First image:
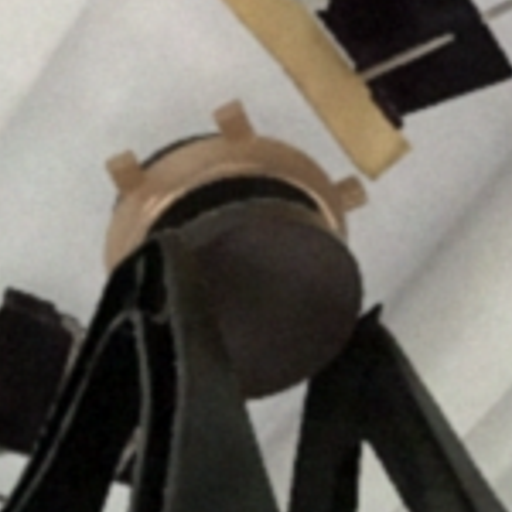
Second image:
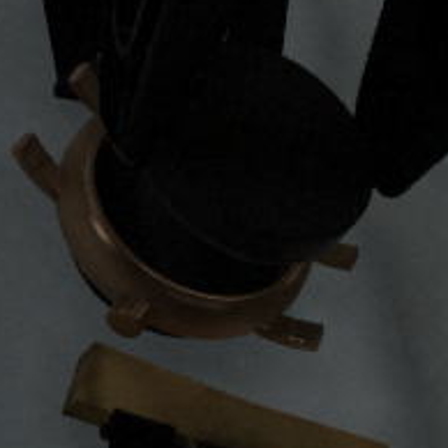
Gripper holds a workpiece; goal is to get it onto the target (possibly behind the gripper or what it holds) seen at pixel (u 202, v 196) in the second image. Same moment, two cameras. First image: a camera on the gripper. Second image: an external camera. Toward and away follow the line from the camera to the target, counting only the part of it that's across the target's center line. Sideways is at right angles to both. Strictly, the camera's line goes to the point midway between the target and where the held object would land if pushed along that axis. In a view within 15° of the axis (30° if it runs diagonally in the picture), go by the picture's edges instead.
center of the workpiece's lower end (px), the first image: [246, 291]
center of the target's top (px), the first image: [236, 265]
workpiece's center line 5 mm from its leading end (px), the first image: [254, 310]
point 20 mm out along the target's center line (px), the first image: [270, 339]
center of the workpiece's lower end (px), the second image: [245, 164]
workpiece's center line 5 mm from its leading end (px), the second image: [261, 143]
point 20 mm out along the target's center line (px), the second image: [264, 113]
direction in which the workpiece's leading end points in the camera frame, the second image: [-0.41, 0.47, 0.78]
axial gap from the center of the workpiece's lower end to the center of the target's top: 10.0 mm
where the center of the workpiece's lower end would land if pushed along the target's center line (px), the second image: [216, 203]
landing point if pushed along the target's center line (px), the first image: [230, 256]

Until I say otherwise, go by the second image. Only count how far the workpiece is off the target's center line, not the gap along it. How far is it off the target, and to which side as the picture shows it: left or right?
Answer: 2.3 mm to the right

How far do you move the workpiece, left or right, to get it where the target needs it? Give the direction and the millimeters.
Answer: 2.3 mm left

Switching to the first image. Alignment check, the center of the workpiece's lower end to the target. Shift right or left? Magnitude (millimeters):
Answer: 0.3 mm right
